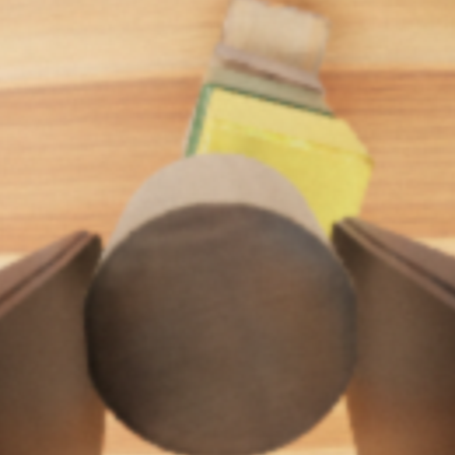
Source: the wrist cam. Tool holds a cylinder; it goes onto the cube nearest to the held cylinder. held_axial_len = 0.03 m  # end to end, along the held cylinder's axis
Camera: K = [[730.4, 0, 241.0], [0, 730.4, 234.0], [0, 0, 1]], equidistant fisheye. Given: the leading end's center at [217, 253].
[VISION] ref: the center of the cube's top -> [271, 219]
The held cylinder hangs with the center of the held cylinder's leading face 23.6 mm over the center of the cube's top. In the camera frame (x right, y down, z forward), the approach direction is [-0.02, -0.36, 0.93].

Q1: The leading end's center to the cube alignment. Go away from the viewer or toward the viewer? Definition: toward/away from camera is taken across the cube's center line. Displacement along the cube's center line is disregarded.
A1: away
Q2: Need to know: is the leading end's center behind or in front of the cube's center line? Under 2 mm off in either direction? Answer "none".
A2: in front
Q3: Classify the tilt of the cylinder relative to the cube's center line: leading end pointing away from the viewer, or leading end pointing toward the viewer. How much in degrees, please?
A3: away, 5.9 deg
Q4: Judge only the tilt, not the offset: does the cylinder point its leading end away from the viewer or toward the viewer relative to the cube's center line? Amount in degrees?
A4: away, 5.9 deg
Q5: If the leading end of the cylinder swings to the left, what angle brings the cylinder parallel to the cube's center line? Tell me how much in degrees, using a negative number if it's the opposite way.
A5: -1.7
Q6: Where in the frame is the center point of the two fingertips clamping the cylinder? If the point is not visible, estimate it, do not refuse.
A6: [208, 252]
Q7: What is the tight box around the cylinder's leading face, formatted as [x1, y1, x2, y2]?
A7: [115, 152, 319, 348]
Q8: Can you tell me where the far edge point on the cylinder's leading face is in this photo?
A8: [226, 347]
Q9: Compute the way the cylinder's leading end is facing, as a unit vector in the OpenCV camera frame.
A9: [-0.04, -0.26, 0.96]
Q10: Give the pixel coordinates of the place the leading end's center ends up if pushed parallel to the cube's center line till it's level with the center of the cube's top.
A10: [218, 199]
